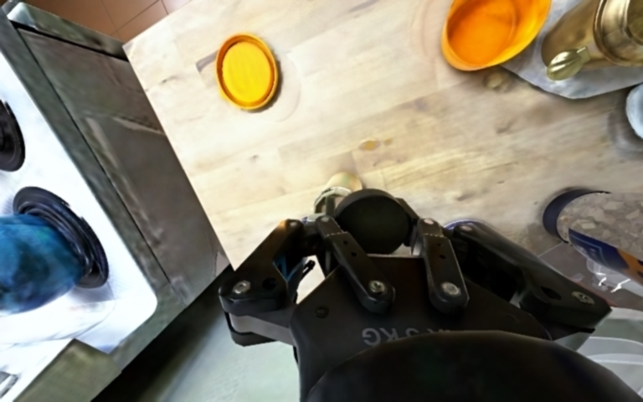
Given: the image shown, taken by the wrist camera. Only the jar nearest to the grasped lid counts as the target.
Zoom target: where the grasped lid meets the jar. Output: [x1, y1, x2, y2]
[260, 130, 450, 320]
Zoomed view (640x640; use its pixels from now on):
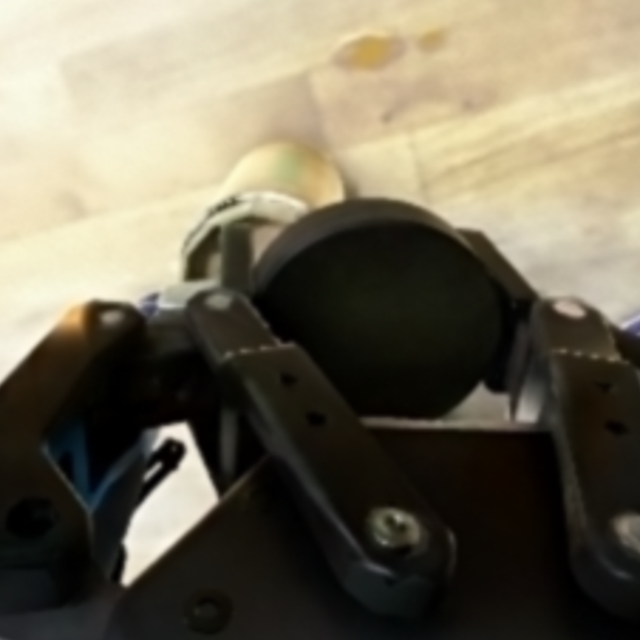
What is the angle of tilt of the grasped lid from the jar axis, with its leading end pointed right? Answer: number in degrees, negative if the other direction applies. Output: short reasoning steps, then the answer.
Leading end at (362, 307)
10 mm back along its center line: (370, 330)
If it were straight, that would be at (363, 327)
The difference has a component of 8.0 px right
At about 5.14 px/mm, that's 8.0 / 5.14 = 1.6 mm
Its back end leans asin(1.6 / 10) = 9° that way, so its leading end points left
Answer: -9
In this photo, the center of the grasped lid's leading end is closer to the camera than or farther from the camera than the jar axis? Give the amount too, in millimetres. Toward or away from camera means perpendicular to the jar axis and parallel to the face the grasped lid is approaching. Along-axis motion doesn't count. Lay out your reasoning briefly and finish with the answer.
Leading end at (362, 307), jar at (258, 289)
Gap along the axis ≈ 29.2 mm
Pushed straight on, it lands at (359, 260)
Its miss has a component of 42.8 px closer to the camera
Scale that way ≈ 3.59 px/mm
Offset = 42.8 / 3.59 = 11.9 mm
Answer: 11.9 mm closer
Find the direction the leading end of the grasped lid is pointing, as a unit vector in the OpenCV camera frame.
[0.04, -0.38, 0.92]
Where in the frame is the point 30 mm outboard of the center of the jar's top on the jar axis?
(242, 340)
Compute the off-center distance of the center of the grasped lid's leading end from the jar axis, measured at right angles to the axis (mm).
27.4
